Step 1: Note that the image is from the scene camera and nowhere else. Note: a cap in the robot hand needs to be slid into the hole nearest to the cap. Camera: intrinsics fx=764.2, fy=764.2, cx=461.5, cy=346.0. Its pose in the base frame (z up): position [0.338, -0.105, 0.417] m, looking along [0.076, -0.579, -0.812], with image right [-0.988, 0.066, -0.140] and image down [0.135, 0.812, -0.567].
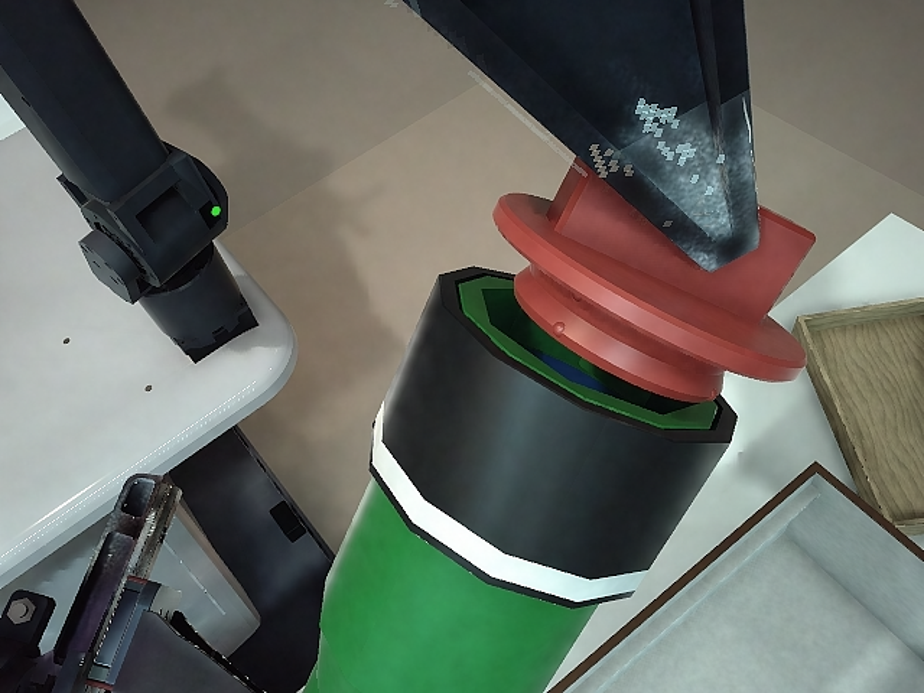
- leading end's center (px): (612, 337)
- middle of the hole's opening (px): (588, 344)
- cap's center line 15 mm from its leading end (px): (655, 264)
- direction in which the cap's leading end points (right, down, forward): [-0.42, 0.84, 0.35]
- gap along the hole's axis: 4.8 mm
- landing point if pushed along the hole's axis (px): (600, 360)
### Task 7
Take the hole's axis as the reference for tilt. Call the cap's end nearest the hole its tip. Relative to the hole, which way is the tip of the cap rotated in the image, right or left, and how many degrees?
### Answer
Left, 2 degrees
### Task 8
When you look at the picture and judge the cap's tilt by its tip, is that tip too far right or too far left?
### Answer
The tip is too far left.
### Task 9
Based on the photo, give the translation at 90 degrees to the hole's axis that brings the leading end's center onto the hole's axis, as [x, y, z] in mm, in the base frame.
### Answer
[1.2, -5.6, -2.7]
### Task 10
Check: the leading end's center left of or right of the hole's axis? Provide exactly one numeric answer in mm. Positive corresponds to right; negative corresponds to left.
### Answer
3.2
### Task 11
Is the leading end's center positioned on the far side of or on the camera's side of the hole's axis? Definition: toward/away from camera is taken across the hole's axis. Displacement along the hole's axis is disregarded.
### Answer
camera's side
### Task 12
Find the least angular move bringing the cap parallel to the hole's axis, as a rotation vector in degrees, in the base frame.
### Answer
[0, 1, 1]
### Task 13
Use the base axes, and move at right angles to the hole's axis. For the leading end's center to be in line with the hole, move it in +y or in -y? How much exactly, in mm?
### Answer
-y, 5.6 mm
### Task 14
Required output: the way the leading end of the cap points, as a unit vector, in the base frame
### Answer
[0.55, 0.45, -0.70]
